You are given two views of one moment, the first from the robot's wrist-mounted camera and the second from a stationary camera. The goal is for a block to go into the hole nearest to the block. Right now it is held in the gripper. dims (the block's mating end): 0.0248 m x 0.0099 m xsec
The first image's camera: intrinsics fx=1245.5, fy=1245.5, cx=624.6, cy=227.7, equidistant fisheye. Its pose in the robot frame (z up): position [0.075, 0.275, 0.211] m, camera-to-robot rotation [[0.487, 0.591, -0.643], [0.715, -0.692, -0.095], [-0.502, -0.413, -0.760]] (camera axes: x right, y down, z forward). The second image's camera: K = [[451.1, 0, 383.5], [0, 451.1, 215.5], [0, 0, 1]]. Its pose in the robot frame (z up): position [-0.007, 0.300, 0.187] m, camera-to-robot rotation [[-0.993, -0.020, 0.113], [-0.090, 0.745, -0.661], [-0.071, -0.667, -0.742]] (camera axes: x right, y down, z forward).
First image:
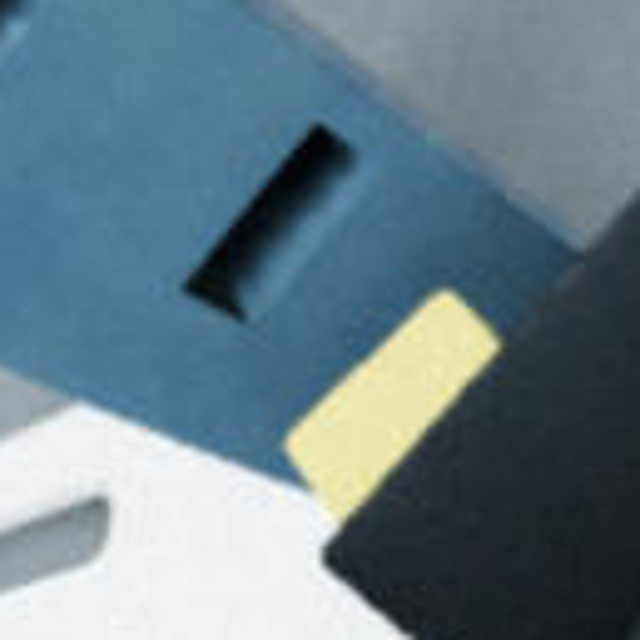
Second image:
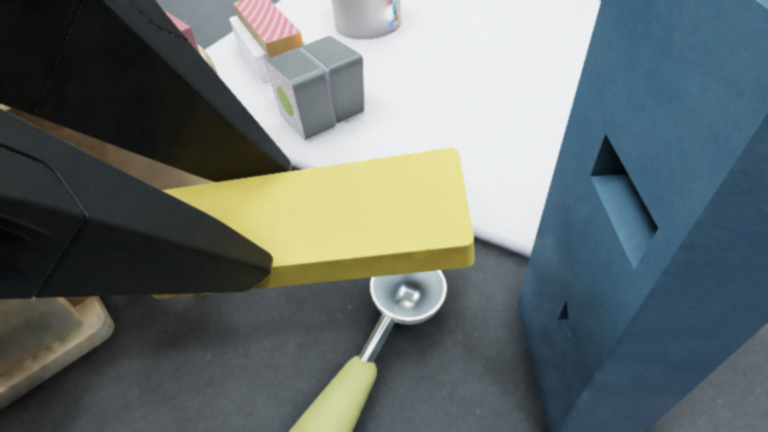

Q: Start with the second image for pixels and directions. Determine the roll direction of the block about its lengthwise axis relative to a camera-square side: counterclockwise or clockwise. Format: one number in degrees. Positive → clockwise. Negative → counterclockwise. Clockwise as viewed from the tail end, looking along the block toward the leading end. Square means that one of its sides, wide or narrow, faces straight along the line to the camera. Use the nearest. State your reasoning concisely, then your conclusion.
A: Across its leading end, its midline runs from (460, 160) to (475, 255)
Square to the camera, that would run from (460, 148) to (475, 261)
So it's rolled about 33° counterclockwise
=> -33
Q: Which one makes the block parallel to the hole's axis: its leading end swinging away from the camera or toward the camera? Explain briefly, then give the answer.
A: If it were straight, the block would be seen about 82° from end-on
It's seen about 88° from end-on
Its tail end leans 88 - 82 = 6° away from the camera, so its leading end points toward the camera
=> Away
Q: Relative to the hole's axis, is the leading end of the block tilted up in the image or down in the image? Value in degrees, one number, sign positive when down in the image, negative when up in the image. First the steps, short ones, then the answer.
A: Leading end at (467, 204)
50 mm back along its center line: (249, 232)
If it were straight, that would be at (238, 218)
The difference has a component of 15.9 px down in the image
At about 4.44 px/mm, that's 15.9 / 4.44 = 3.6 mm
Its tail end leans asin(3.6 / 50) = 4° that way, so its leading end points up in the image
=> -4
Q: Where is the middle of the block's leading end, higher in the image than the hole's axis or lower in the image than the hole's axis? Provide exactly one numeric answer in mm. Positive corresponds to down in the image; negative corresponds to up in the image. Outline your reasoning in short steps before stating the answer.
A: Leading end at (467, 204), hole at (619, 198)
Gap along the axis ≈ 31.8 mm
Pushed straight in, it lands at (619, 196)
Its miss has a component of 2.2 px up in the image
Scale that way ≈ 4.73 px/mm
Offset = 2.2 / 4.73 = 0.5 mm
=> -0.5
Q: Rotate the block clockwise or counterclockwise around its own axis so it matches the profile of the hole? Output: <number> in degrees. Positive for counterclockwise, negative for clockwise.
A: 10
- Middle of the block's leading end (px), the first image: (383, 378)
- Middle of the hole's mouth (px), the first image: (282, 228)
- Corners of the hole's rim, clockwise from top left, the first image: (316, 121), (383, 167), (251, 326), (180, 289)
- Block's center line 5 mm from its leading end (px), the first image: (406, 408)
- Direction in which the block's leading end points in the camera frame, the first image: [-0.60, -0.58, 0.55]
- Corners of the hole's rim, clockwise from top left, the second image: (605, 133), (658, 228), (634, 270), (590, 176)
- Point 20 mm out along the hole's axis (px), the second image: (523, 203)
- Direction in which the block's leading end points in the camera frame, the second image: [0.98, -0.13, -0.15]
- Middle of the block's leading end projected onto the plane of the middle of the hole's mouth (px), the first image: (278, 228)
